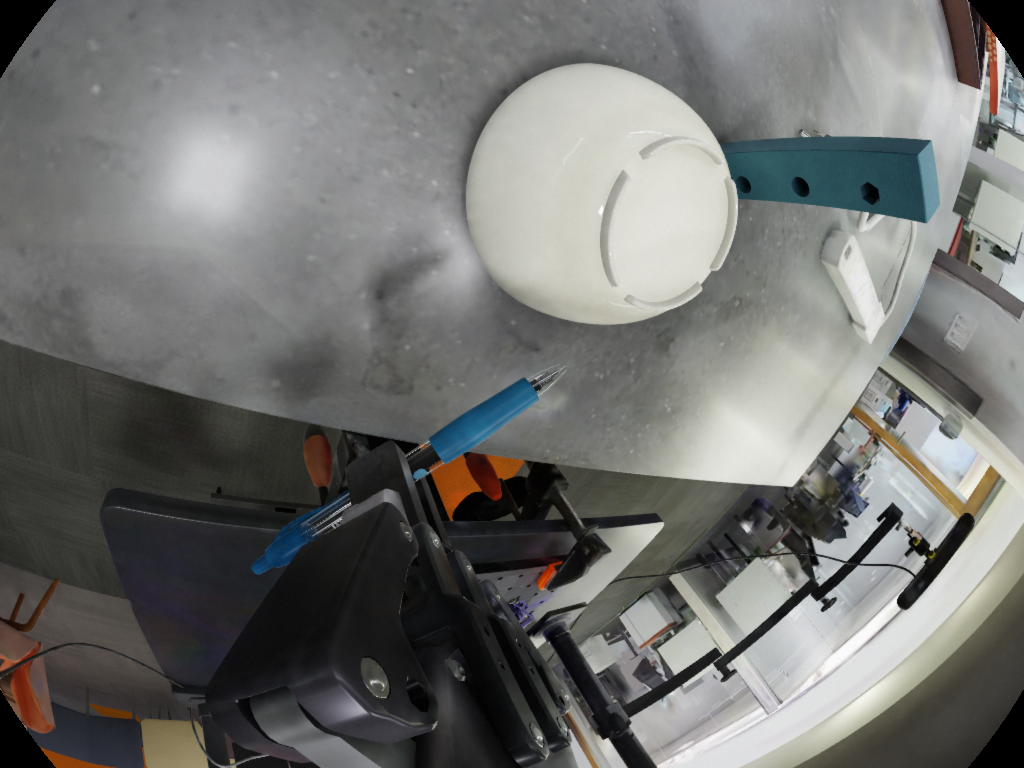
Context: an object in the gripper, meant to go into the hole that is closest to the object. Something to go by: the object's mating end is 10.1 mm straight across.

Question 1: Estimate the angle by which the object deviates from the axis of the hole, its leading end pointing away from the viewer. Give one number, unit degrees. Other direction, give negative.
7.9
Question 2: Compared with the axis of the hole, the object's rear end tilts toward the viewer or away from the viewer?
Toward
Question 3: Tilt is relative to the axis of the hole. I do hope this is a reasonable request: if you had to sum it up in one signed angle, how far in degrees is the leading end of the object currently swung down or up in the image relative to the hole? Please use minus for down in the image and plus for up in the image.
-1.7°
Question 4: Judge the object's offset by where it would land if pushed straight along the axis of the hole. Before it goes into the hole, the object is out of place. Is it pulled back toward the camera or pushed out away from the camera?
Pushed out
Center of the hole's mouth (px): (800, 187)
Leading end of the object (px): (563, 366)
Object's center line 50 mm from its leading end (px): (447, 444)
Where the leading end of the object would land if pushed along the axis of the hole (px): (799, 195)
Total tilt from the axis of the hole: 8.1°
